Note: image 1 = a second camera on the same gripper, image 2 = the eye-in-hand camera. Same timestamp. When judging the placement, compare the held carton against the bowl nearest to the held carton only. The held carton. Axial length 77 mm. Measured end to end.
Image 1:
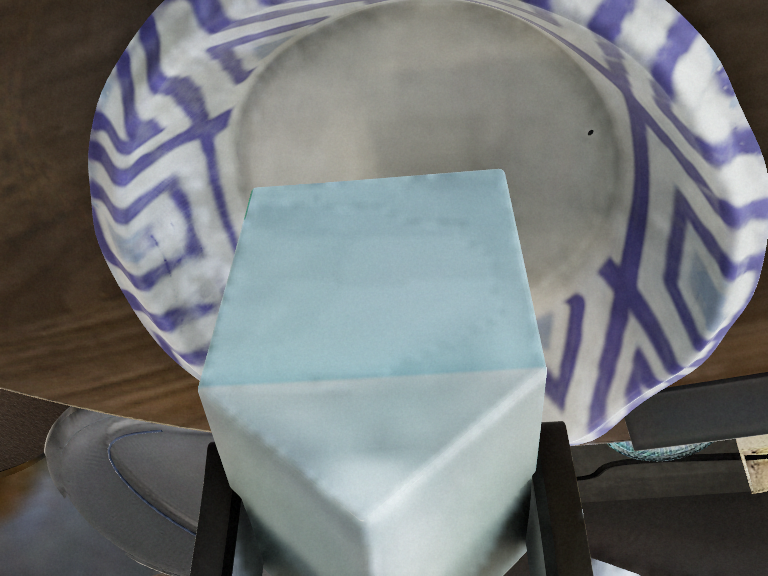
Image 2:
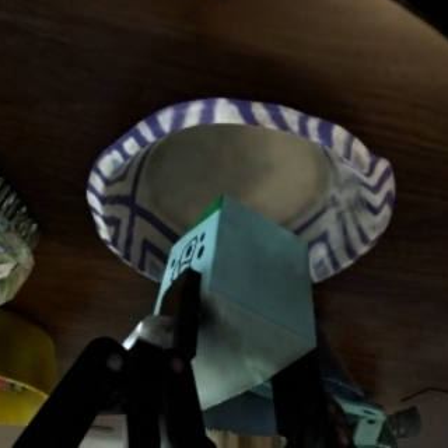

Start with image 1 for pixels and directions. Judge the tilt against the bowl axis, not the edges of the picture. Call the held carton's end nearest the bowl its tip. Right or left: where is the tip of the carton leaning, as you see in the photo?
left

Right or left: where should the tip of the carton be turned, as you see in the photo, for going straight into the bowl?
right

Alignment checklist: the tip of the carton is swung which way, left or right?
left

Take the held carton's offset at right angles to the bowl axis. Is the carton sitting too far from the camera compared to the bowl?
No

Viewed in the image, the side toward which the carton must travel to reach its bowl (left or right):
Right
